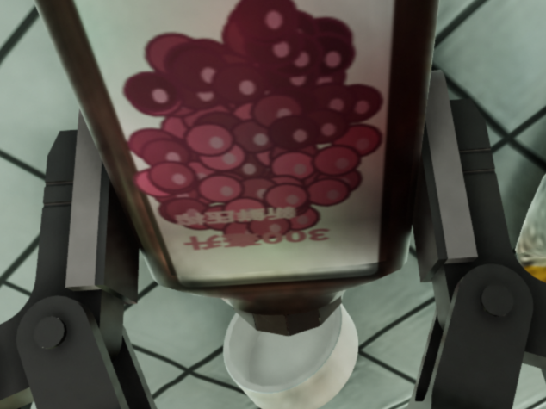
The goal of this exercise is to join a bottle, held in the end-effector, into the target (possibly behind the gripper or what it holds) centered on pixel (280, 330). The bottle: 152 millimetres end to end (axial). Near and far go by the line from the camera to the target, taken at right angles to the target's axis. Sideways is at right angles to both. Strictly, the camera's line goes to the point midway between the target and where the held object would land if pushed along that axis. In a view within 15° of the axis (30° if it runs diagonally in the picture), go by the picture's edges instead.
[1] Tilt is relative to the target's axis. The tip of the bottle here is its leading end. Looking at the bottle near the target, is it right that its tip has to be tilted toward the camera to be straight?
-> Yes
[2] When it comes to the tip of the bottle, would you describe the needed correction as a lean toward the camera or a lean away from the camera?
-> Toward
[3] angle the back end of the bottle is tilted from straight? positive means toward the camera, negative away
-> +17.9°
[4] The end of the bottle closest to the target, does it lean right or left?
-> It leans left.
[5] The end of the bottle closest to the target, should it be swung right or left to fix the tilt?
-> It should be swung right.
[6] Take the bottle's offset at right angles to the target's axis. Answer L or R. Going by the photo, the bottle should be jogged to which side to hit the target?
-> L
